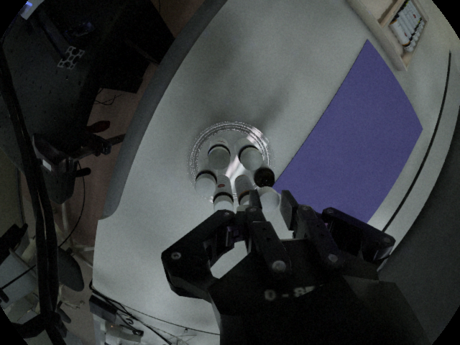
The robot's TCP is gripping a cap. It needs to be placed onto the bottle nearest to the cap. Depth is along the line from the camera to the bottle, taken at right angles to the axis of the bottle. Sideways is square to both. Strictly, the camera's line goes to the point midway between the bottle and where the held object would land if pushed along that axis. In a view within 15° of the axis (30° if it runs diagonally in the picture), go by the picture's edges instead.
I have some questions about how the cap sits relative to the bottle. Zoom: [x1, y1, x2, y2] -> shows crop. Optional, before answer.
[210, 140, 310, 240]
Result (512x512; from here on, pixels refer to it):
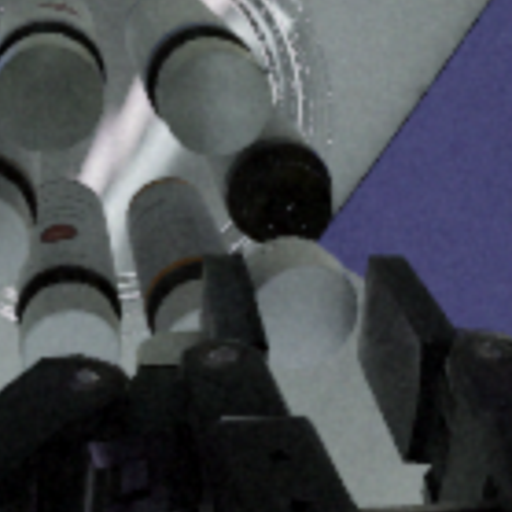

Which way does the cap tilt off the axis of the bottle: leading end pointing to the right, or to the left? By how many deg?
1° left

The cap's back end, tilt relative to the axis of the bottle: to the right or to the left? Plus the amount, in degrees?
1° right

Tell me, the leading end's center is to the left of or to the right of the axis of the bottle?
left

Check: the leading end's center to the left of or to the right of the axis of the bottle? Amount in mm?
8.7 mm left

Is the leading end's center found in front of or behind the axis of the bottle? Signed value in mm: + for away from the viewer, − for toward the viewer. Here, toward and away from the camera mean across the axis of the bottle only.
3.0

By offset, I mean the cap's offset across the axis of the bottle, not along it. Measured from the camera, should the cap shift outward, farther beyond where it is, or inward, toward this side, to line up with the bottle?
Inward
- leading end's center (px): [284, 286]
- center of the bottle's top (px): [291, 211]
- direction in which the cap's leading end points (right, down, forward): [-0.06, -0.30, 0.95]
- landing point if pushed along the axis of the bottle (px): [262, 243]
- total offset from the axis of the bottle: 9.2 mm
